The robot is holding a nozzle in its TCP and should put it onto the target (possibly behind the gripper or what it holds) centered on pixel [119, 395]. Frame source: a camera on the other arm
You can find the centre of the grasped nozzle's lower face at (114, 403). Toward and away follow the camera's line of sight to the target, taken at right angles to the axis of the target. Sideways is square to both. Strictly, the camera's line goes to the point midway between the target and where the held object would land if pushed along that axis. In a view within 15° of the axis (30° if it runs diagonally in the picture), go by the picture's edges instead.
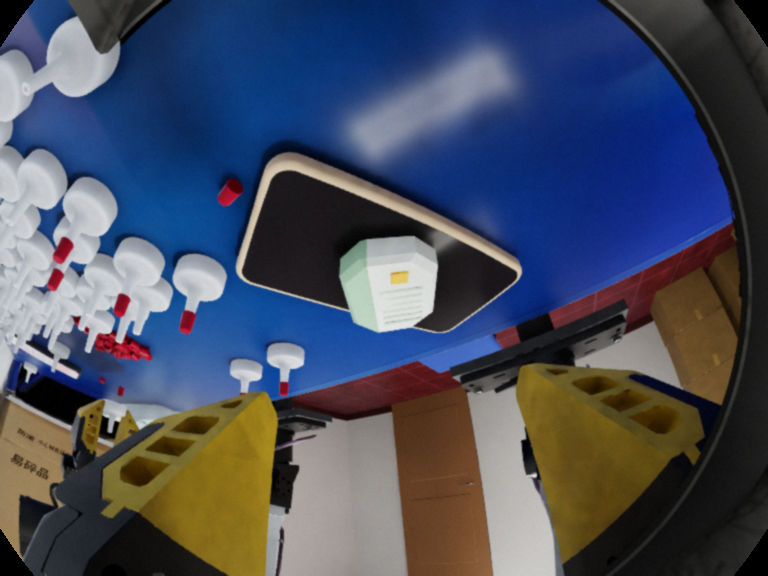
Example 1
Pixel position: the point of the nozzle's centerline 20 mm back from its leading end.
(111, 419)
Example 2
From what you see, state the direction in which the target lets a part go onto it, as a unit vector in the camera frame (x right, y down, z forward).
[-0.08, -0.81, 0.58]
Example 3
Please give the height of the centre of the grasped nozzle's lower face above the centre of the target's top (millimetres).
10.7
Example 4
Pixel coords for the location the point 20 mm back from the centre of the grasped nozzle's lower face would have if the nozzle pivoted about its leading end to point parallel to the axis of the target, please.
(112, 419)
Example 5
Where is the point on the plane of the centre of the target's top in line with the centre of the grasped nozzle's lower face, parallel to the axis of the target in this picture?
(116, 394)
